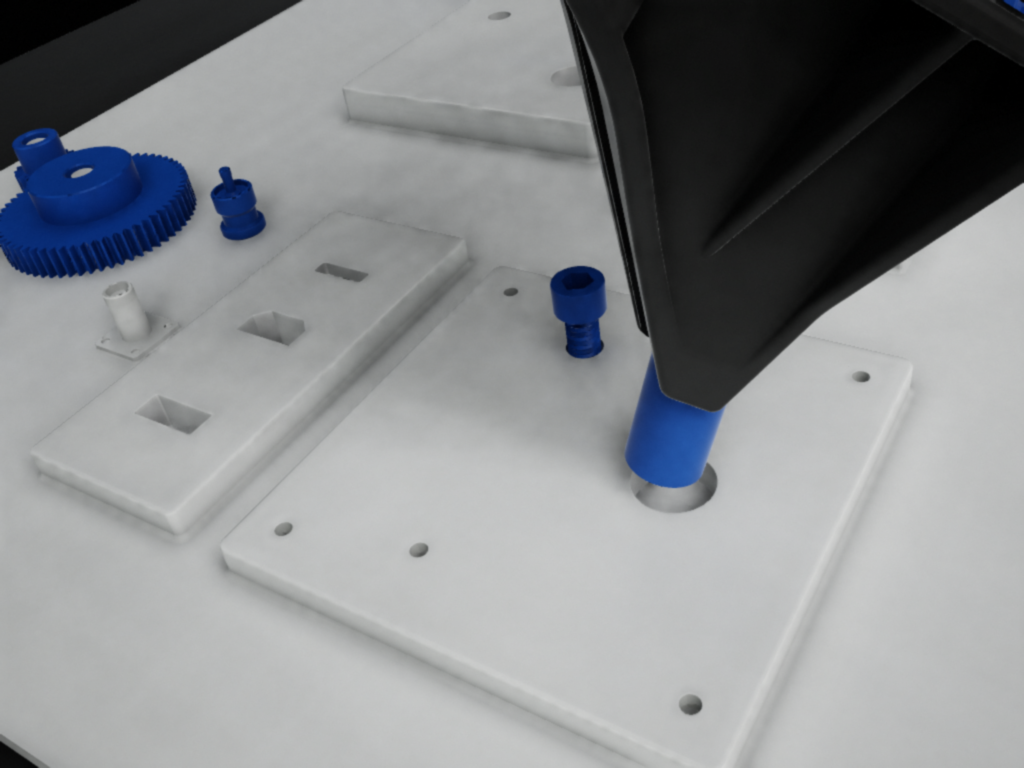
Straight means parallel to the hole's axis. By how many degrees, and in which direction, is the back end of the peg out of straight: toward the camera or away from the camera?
2°, away from the camera
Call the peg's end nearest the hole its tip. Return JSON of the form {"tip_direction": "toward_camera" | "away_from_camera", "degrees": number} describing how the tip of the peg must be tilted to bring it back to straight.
{"tip_direction": "away_from_camera", "degrees": 2}
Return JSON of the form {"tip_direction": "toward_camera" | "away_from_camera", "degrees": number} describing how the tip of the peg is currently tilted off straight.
{"tip_direction": "toward_camera", "degrees": 2}
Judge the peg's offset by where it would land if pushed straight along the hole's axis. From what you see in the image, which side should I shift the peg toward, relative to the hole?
The right
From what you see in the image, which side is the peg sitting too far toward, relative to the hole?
The left
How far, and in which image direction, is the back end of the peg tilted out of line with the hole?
15° to the right
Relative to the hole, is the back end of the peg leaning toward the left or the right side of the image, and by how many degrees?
Toward the right side, 15 degrees
